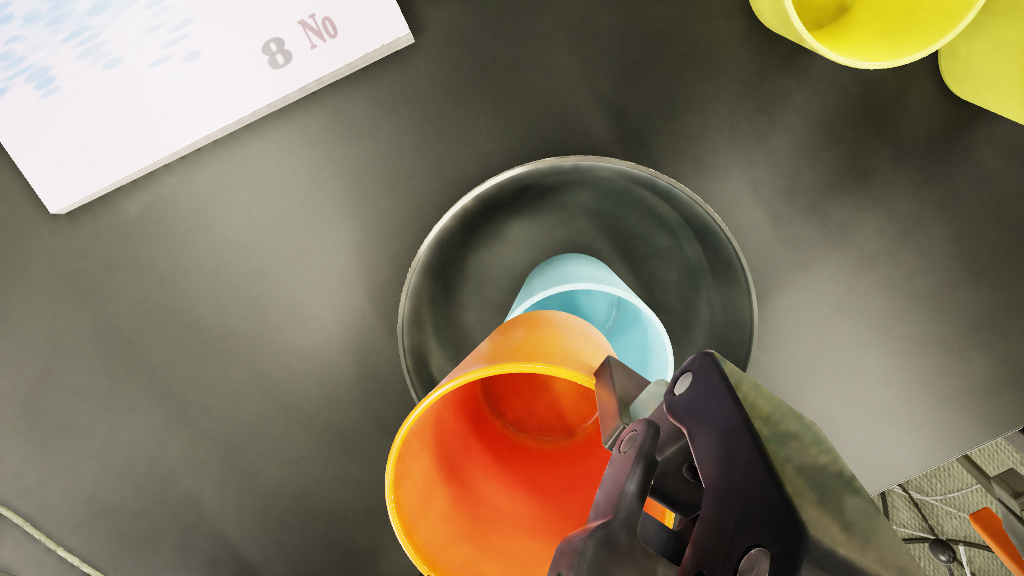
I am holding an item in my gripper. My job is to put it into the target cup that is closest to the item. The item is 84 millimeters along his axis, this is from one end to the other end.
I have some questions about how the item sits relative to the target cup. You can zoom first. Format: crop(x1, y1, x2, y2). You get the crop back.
crop(350, 36, 890, 576)
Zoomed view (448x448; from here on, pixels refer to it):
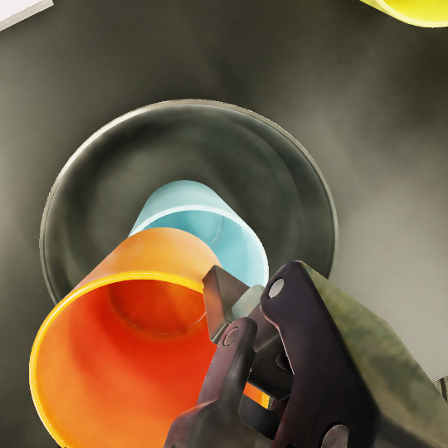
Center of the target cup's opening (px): (192, 277)
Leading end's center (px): (163, 283)
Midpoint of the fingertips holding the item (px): (157, 361)
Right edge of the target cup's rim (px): (264, 270)
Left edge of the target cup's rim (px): (121, 283)
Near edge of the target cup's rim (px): (186, 210)
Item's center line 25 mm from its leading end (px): (159, 306)
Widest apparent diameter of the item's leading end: 119 px
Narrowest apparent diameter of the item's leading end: 109 px
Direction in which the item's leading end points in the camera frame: [0.11, -0.27, 0.96]
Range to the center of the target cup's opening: 30.1 cm
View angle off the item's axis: 23°
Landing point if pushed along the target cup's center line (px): (162, 255)

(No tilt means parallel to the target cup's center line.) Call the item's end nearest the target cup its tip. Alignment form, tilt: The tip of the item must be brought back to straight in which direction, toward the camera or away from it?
The tip must be brought back 4° toward the camera.

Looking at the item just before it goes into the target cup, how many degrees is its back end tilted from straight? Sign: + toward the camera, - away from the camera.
+4°

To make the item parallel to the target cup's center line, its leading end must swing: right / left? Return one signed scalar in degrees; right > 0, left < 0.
-5

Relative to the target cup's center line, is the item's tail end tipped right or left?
Left

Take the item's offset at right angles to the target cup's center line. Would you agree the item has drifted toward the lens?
Yes

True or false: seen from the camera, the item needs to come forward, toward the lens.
False
